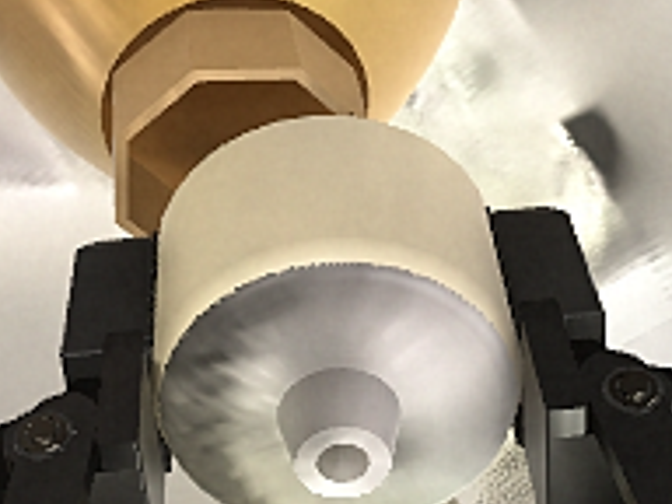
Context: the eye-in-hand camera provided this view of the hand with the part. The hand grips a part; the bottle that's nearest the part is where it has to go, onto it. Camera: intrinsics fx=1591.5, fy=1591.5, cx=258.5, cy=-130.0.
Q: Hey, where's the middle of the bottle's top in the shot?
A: [242, 177]
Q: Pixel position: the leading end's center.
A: [324, 248]
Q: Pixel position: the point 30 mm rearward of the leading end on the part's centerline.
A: [341, 454]
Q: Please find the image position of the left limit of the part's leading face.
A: [159, 270]
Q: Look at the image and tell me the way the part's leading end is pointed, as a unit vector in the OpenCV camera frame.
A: [-0.01, -0.43, 0.90]
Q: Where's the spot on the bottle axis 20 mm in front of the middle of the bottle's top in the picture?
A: [260, 293]
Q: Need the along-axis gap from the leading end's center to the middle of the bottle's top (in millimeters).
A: 11 mm
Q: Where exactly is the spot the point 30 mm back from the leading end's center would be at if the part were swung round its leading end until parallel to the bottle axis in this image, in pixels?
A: [368, 455]
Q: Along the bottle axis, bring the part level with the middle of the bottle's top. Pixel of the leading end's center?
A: [312, 190]
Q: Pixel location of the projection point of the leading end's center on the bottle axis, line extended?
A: [251, 235]
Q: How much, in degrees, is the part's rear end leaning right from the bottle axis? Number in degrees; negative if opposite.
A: -4.8
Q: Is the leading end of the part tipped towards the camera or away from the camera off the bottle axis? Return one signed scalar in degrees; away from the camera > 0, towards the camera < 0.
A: 1.2
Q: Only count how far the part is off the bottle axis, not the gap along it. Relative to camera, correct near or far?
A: Near
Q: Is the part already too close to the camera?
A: No
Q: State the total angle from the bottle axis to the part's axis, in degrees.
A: 5.0°
